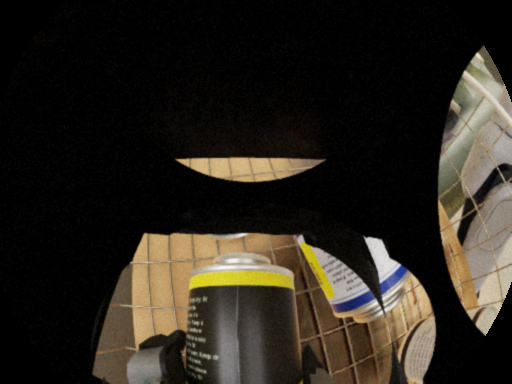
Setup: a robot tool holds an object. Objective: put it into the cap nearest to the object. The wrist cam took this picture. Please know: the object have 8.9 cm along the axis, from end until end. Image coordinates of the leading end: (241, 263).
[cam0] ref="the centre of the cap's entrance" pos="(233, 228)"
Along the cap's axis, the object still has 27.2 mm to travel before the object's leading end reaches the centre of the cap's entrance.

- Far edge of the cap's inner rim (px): (235, 237)
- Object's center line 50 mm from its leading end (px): (242, 336)
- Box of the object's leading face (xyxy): [212, 252, 270, 271]
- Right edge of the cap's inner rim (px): (262, 222)
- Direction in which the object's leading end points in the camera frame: [-0.04, -0.75, 0.66]
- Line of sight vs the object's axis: 71°
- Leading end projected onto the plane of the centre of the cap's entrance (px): (234, 228)
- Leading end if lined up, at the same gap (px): (240, 263)
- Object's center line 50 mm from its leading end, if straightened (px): (257, 333)
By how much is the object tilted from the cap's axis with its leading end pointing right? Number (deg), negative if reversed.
11
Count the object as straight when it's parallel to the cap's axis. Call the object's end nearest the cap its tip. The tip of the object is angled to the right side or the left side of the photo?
It is angled to the right side.
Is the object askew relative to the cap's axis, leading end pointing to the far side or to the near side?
Far side
